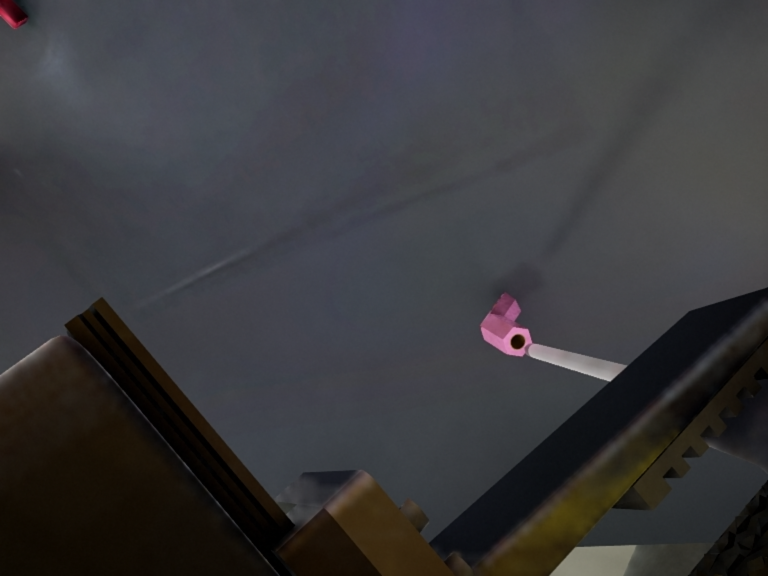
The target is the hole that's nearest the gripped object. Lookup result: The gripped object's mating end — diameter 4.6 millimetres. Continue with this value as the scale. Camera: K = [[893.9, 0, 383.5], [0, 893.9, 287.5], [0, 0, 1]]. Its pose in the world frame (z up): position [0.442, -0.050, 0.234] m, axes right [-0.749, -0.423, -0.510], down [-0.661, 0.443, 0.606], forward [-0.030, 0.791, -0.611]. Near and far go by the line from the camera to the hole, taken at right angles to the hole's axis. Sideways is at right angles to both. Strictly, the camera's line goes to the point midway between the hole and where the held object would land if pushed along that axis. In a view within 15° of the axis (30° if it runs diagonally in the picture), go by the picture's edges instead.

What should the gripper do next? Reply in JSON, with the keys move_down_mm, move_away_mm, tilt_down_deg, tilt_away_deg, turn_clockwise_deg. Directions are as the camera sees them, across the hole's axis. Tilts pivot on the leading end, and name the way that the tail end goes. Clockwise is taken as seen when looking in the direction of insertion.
{"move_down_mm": -0.5, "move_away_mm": 1.7, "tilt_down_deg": 3, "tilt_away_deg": 14, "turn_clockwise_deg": 0}

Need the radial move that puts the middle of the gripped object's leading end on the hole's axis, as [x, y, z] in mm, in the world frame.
[-1.5, -0.1, -0.9]

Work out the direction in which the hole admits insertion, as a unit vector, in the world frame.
[0.26, 0.78, -0.56]

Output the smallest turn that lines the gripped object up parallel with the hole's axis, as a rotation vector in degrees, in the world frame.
[-1, -9, -12]

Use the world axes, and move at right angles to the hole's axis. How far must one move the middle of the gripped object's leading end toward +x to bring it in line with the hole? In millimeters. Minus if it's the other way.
-2

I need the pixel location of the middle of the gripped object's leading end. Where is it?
[526, 348]

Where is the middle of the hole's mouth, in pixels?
[517, 341]

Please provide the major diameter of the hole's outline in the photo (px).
15 px

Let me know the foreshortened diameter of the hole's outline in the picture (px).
14 px

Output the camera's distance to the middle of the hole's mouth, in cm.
32.0 cm

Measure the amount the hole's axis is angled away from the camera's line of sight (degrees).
26 degrees

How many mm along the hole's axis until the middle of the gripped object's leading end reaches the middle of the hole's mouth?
12 mm

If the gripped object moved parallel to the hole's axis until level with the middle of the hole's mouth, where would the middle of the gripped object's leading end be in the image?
[513, 340]
